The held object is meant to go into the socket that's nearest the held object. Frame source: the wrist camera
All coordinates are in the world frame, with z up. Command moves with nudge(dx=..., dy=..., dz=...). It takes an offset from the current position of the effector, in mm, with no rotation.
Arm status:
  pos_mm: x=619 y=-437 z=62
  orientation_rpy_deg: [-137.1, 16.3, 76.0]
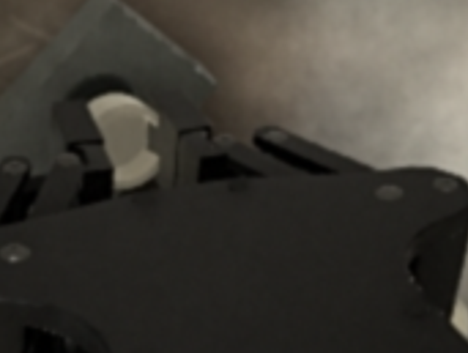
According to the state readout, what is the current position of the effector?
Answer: x=619 y=-437 z=62
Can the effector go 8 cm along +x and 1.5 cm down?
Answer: nudge(dx=80, dy=0, dz=-15)
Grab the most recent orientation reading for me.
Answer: [-137.1, 16.3, 76.0]
